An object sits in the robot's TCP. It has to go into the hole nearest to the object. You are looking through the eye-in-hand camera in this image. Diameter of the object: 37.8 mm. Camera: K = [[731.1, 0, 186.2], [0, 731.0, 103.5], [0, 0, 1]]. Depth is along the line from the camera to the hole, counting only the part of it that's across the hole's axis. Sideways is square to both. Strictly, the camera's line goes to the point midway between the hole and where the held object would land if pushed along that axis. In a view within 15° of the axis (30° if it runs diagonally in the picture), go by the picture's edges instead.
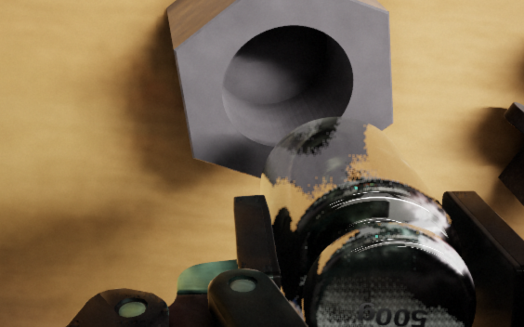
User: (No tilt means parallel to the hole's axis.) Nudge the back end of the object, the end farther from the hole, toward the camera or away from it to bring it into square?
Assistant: Away from it

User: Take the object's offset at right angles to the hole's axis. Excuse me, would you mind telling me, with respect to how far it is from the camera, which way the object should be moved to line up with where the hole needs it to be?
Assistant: Nearer the camera
